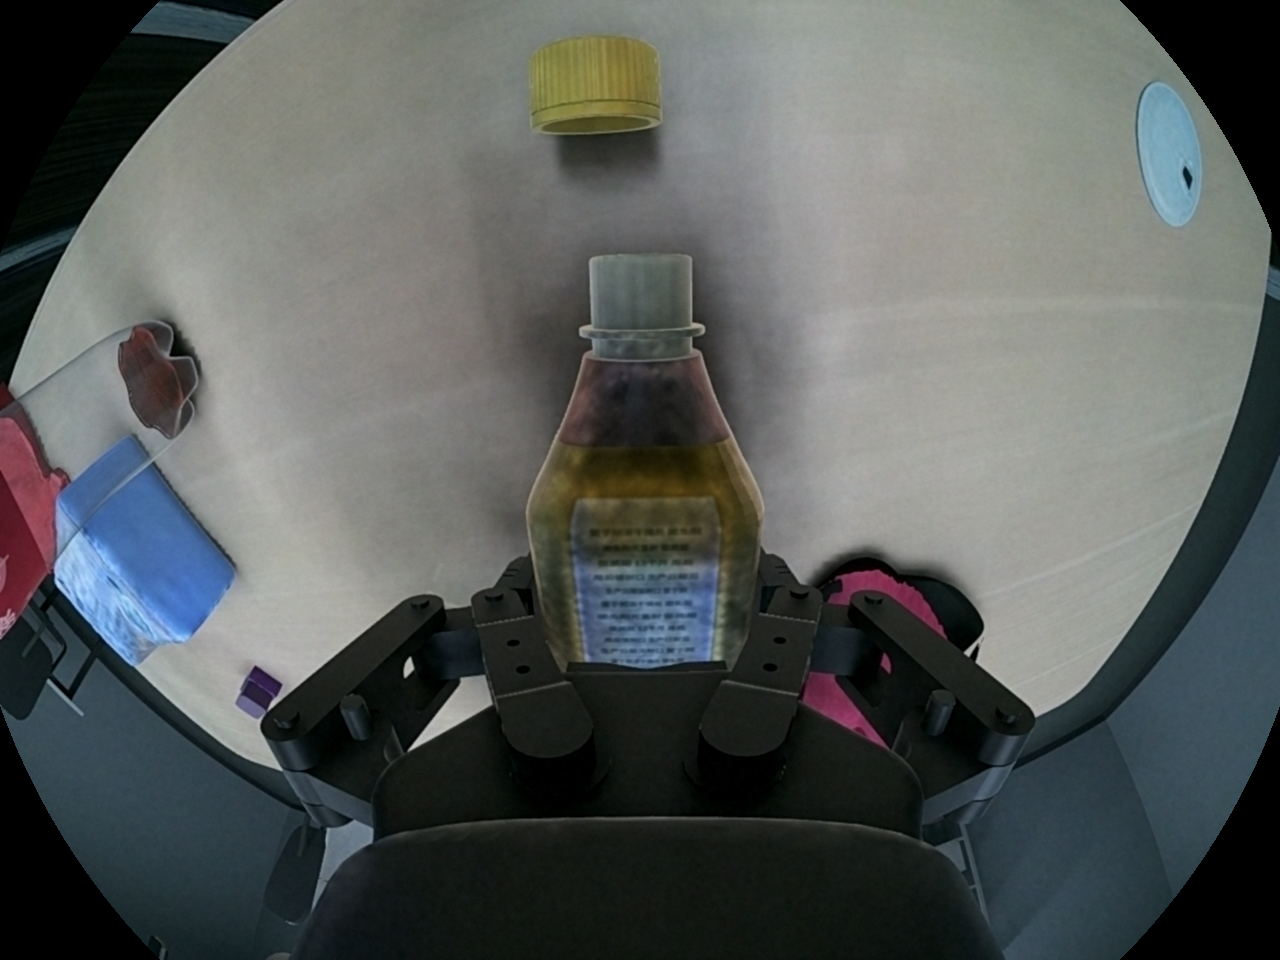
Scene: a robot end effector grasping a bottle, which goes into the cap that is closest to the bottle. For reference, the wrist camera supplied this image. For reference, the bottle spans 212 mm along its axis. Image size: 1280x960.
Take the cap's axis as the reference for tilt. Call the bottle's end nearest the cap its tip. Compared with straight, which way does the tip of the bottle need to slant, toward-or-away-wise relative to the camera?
Toward the camera

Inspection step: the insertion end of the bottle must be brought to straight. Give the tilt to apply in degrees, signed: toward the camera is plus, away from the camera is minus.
11°

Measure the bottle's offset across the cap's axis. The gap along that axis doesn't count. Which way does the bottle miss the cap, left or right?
right

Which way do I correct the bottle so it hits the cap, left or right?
left
